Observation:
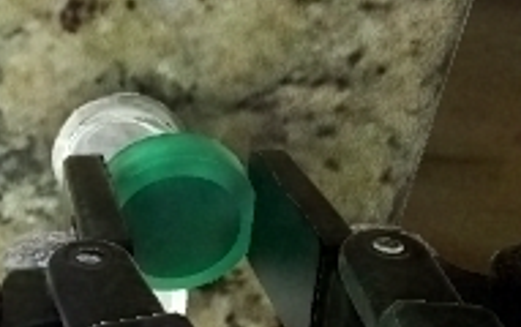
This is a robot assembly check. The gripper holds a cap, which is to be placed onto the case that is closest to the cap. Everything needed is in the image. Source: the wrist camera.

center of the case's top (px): [124, 171]
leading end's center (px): [168, 200]
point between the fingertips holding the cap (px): [173, 195]
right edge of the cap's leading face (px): [248, 184]
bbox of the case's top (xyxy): [64, 115, 184, 223]
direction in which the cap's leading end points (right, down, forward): [-0.06, -0.50, 0.86]
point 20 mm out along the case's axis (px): [130, 214]
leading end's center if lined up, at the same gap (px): [133, 235]
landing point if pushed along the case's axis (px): [155, 139]

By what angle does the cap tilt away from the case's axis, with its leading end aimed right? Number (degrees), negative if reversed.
-3.3

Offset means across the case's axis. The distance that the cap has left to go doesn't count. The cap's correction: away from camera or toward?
Away from the camera.

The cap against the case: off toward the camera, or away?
toward the camera

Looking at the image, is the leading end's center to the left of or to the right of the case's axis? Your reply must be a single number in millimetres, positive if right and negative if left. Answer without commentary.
+7.8

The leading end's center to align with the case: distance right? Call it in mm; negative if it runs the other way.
-7.8

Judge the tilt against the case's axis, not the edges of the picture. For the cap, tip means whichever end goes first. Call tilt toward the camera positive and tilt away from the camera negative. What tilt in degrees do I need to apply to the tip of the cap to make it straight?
-8.4°
